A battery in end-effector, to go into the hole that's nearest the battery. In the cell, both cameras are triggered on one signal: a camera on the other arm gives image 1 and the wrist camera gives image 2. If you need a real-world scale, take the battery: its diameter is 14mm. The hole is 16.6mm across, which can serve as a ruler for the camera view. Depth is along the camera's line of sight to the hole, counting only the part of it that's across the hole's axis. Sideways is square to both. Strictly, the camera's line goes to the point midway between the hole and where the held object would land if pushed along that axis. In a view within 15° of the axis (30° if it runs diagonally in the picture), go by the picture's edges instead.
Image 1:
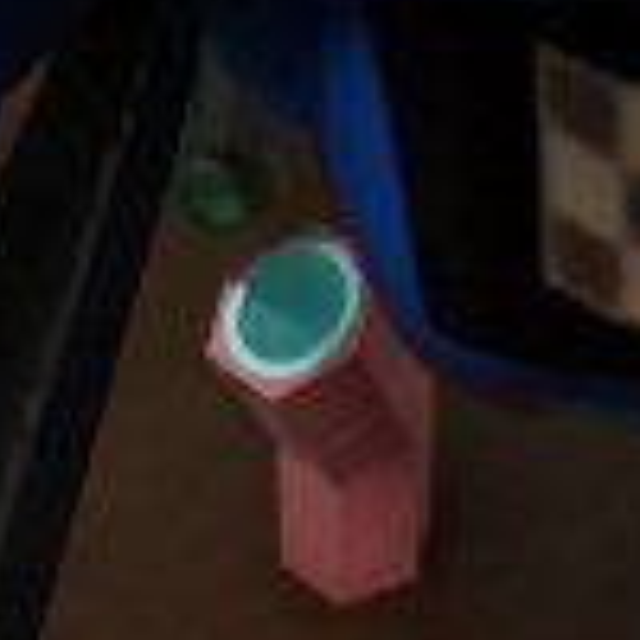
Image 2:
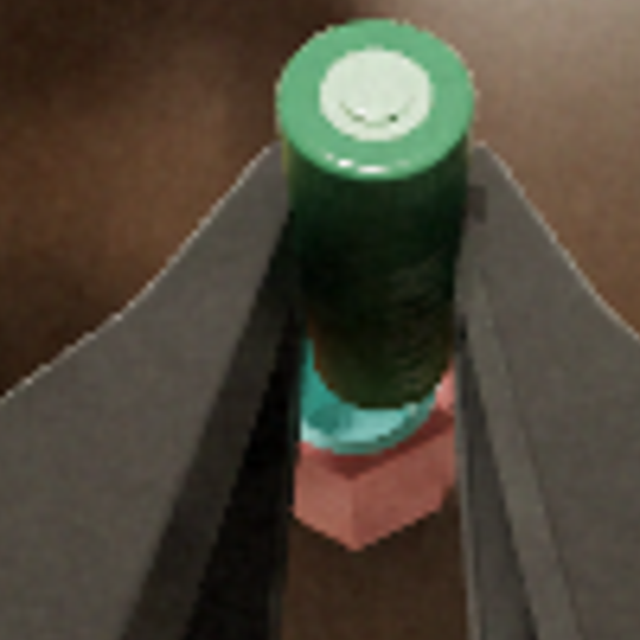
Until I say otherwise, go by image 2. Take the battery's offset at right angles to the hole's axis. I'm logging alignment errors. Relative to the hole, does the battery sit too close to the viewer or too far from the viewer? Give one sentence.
It sits too close to the viewer.
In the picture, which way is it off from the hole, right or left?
right
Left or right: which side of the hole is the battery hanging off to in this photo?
right
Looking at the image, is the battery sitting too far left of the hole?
No
